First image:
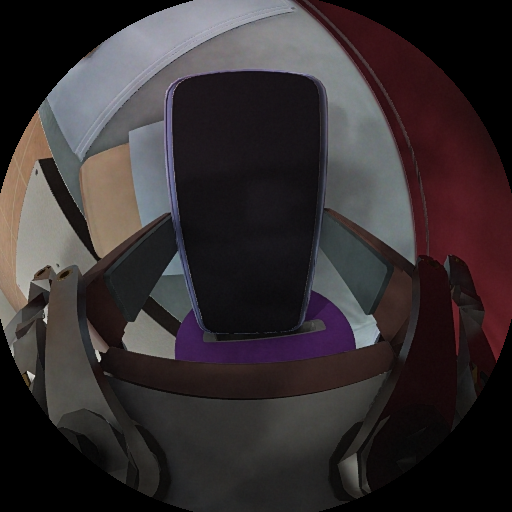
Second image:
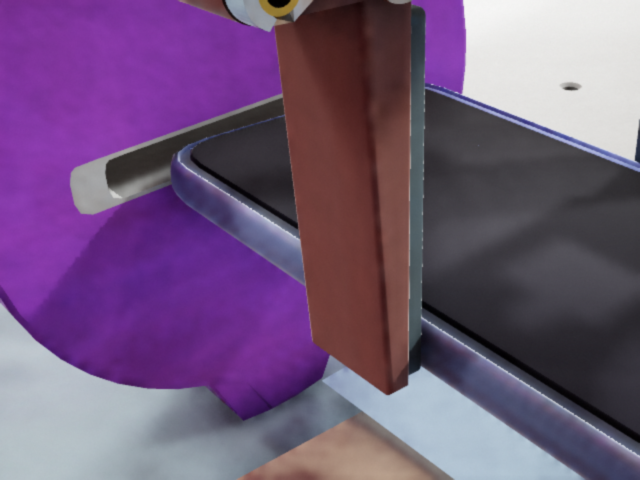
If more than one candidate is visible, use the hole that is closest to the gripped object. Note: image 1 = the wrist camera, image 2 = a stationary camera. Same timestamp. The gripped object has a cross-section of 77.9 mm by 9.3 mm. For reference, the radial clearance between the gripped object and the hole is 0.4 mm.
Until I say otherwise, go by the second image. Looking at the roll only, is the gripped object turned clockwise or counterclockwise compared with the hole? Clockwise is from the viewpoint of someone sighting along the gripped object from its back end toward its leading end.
clockwise
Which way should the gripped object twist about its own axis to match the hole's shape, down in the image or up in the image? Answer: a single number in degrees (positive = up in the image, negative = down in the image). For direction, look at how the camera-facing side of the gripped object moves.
-3
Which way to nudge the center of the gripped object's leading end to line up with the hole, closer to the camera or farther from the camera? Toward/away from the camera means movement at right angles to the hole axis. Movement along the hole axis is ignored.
closer
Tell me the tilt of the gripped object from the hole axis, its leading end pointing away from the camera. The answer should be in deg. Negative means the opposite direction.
1
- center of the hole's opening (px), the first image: [265, 332]
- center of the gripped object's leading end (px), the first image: [251, 330]
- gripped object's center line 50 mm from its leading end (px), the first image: [249, 276]
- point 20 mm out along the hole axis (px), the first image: [266, 314]
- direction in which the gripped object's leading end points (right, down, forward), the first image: [0.01, 0.88, 0.47]
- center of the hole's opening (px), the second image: [256, 127]
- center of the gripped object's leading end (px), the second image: [293, 125]
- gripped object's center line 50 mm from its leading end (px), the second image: [434, 196]
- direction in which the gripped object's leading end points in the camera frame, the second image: [-0.60, -0.37, 0.71]
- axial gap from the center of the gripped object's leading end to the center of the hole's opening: 0.4 mm
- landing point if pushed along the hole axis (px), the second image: [292, 125]
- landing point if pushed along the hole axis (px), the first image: [251, 330]
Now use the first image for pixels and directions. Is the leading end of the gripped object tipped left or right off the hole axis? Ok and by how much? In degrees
left, 1°
